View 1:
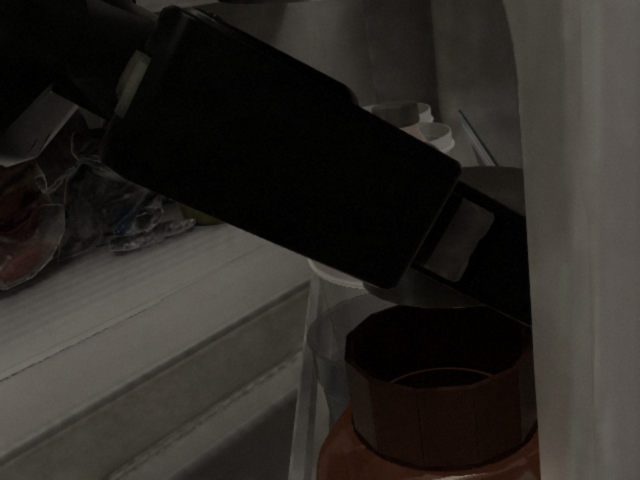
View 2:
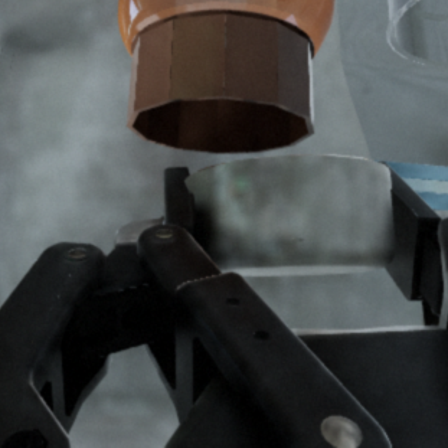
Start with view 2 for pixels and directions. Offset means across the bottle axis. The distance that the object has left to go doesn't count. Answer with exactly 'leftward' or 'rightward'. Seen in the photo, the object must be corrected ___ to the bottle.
leftward

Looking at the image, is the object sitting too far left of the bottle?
No

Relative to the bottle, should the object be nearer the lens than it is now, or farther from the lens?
Nearer

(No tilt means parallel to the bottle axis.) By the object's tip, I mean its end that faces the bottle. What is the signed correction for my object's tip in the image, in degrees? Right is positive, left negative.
4°

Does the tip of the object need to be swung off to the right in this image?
Yes.

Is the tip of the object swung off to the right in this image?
No.
